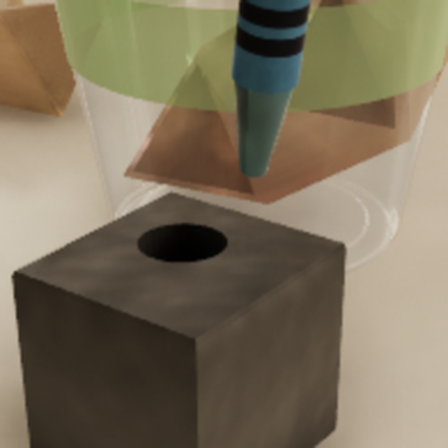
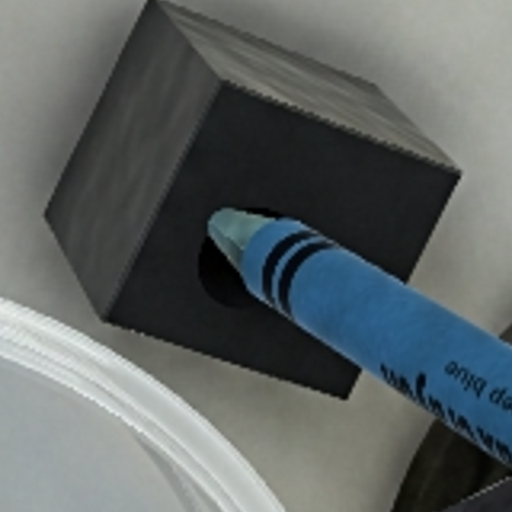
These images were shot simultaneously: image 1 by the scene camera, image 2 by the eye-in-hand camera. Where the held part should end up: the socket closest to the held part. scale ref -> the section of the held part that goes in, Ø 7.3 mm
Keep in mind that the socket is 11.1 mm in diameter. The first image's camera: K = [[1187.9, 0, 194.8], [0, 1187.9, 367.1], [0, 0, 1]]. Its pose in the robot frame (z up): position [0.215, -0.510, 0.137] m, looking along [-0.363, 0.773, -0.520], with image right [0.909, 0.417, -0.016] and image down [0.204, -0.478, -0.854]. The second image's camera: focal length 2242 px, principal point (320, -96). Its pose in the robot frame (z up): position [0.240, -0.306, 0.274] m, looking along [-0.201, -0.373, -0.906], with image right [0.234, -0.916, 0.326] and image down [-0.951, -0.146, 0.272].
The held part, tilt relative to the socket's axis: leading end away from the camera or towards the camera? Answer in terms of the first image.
Away

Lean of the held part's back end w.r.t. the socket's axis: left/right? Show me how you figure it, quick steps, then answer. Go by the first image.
Leading end at (252, 172)
20 mm back along its center line: (272, 17)
If it were straight, that would be at (254, 6)
The difference has a component of 17.6 px right
At about 8.91 px/mm, that's 17.6 / 8.91 = 2.0 mm
Its back end leans asin(2.0 / 20) = 6° that way, so its leading end points left
=> Right

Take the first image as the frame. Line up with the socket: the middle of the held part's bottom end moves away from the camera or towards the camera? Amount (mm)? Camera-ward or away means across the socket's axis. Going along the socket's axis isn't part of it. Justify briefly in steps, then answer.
The first image: leading end at (252, 172), socket at (182, 242)
The second image: leading end at (222, 224), socket at (250, 259)
Let g be the gap along the axis, d the offset away from the first image's camera, and s the offset to the right in the first image
s ≈ 8.7 mm
In the first image it looks 8.3 mm out along the axis: 0.9 g + 0.43 d - 0.01 s = 8.3
In the second image it looks -0.3 mm across the axis (right is positive): -0.93 d + 0.37 s = -0.3
Solving: g = 7.5 mm, d = 3.8 mm
=> Towards, 3.8 mm
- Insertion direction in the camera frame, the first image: [0.02, 0.85, 0.52]
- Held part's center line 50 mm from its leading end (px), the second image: (490, 392)
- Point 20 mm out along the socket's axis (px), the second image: (313, 347)
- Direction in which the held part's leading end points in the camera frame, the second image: [-0.45, -0.13, 0.88]
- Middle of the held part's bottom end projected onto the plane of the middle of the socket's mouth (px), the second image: (200, 194)
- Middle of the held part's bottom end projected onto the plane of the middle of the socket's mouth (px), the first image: (252, 229)

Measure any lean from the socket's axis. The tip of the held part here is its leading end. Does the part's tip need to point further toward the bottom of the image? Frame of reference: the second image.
No

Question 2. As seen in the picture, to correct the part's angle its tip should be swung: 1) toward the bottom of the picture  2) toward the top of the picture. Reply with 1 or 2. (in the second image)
2

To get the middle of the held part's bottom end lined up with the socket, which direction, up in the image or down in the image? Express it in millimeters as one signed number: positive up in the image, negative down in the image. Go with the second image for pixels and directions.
-7.9
